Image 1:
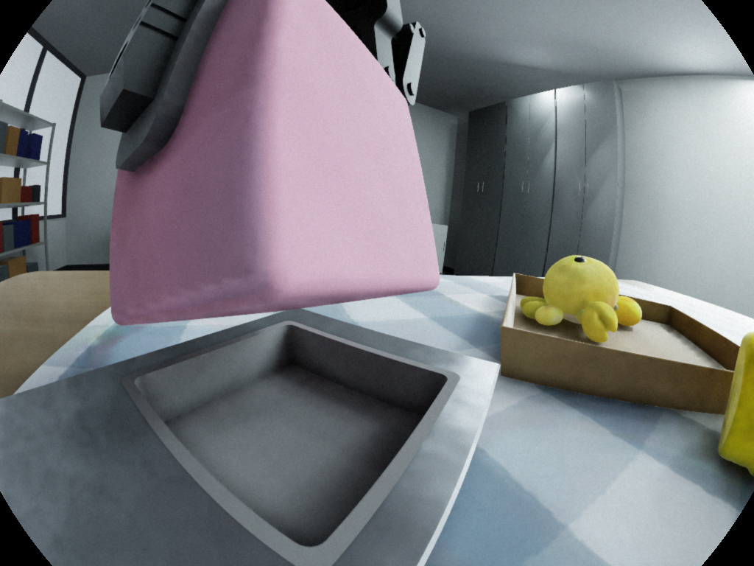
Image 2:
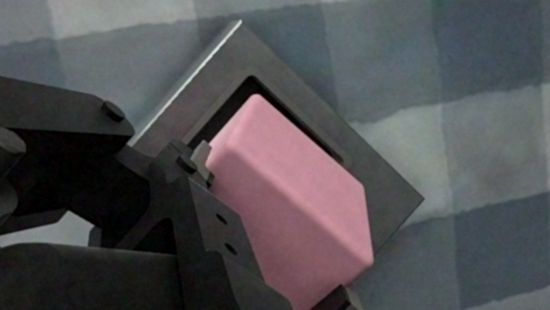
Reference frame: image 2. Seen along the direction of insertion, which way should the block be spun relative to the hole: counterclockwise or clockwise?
It should be spun clockwise.
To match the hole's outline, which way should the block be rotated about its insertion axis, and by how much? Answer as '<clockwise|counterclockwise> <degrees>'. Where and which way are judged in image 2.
clockwise 3
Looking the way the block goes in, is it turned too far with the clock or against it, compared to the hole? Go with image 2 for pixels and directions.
Against it
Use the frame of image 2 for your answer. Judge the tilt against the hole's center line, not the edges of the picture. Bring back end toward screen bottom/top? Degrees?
Toward screen top, 8°
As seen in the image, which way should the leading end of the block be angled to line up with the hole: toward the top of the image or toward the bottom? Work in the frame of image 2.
bottom
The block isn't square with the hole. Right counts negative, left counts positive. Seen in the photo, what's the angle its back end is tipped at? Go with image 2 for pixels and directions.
19°
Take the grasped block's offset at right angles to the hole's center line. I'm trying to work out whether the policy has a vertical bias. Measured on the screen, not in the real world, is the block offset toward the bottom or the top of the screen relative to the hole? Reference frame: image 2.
Bottom
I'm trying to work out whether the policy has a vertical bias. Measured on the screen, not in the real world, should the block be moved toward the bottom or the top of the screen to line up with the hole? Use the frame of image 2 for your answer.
Top
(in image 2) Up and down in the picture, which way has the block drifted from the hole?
Down
